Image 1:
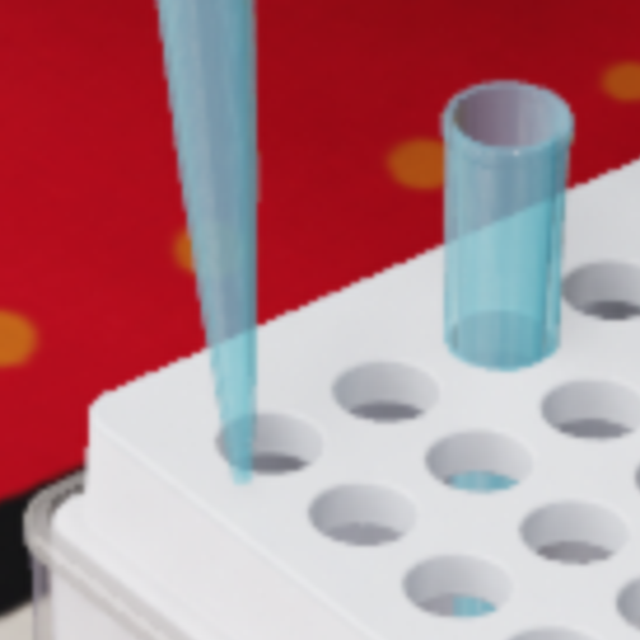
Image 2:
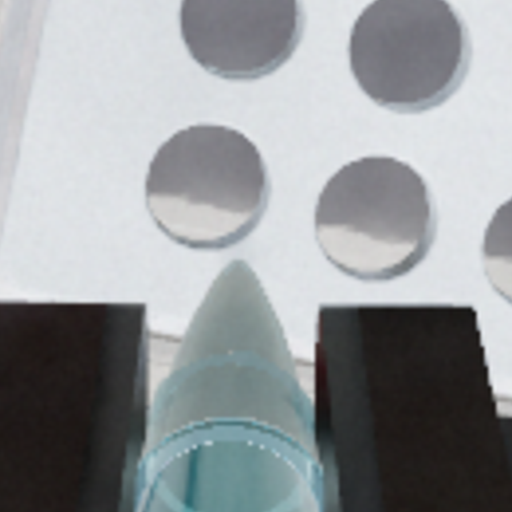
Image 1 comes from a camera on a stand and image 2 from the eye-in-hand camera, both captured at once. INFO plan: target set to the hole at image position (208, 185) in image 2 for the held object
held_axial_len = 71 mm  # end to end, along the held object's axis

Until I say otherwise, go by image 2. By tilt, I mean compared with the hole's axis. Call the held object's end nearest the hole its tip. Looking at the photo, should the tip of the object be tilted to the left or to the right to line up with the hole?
To the left.
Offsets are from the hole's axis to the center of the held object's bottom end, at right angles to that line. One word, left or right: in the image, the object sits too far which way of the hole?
right
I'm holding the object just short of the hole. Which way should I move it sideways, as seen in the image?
Left.
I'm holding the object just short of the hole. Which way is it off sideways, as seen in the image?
Right.
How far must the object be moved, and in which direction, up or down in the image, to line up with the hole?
5.2 mm up
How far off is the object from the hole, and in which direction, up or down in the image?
5.2 mm down
